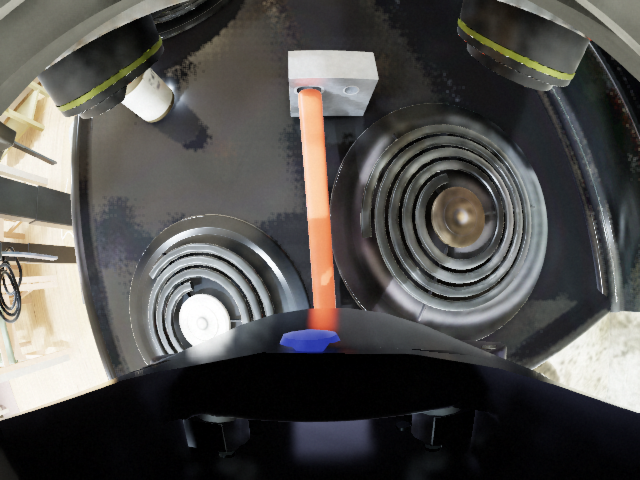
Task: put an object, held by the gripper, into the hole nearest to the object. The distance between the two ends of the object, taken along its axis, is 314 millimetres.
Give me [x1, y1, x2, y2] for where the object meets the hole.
[270, 80, 370, 180]
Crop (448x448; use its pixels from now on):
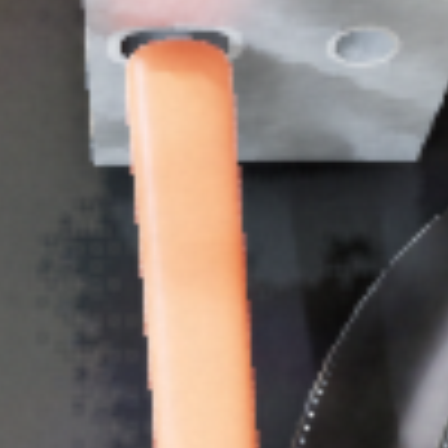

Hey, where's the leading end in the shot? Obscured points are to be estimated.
[176, 46]

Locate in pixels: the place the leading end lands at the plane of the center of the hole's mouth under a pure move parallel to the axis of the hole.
[175, 39]

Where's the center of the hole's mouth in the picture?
[175, 46]

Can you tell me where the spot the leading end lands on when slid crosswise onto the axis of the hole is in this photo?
[175, 53]

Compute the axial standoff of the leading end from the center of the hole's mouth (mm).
1.5 mm

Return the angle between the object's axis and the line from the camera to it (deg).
53.6 deg
